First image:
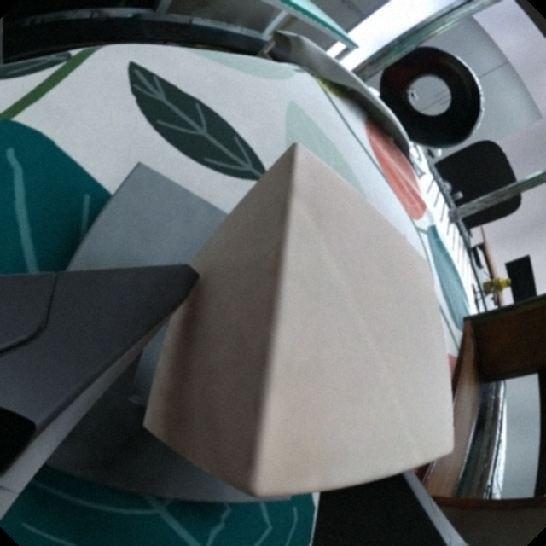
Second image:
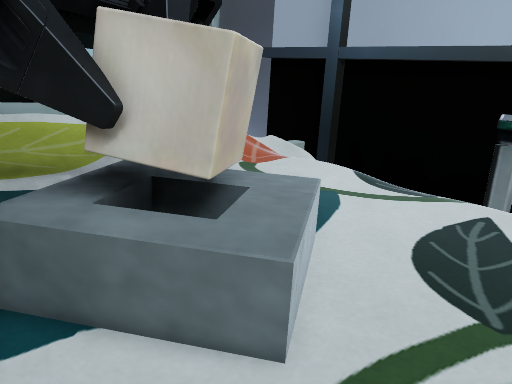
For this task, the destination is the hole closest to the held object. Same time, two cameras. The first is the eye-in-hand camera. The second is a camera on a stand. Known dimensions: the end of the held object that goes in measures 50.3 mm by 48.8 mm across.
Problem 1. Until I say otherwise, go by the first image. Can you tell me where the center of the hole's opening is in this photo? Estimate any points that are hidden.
[216, 354]
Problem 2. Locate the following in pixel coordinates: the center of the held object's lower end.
[241, 364]
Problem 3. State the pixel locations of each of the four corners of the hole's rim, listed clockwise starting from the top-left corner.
[178, 262], [284, 315], [257, 433], [127, 402]
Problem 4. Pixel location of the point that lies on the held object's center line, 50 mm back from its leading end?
[397, 318]
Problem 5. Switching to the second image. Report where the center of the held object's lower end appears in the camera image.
[171, 156]
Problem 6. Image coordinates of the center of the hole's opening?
[178, 194]
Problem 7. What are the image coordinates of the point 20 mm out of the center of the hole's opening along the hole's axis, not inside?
[179, 148]
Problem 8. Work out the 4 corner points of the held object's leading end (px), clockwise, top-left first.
[83, 150], [142, 137], [242, 160], [211, 181]
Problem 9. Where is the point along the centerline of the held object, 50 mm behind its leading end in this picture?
[189, 30]
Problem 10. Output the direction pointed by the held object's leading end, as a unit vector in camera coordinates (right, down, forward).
[-0.19, 0.95, 0.26]
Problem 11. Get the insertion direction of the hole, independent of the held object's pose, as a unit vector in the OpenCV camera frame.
[-0.06, 0.96, 0.27]
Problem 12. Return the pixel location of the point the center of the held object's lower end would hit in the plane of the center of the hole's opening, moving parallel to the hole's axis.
[171, 194]
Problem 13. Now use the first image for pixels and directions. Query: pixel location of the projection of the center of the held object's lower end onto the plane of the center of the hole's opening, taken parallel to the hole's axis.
[218, 363]
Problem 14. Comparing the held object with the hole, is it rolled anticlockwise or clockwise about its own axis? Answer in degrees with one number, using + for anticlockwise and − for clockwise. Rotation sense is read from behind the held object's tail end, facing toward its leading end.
1.5
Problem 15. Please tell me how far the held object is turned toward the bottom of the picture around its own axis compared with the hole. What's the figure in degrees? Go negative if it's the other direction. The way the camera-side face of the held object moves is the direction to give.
1.5
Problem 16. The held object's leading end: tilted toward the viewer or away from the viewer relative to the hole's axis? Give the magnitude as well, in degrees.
toward, 0.3°
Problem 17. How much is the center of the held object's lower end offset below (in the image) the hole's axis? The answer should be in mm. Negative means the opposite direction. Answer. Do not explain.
3.1
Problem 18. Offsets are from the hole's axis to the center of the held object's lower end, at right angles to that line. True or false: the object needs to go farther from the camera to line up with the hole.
False
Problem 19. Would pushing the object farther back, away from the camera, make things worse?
Yes
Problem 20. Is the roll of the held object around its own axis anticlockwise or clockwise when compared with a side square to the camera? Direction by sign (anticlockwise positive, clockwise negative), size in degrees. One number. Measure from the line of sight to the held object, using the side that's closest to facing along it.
-26.3
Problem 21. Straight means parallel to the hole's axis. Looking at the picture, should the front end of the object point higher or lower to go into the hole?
higher
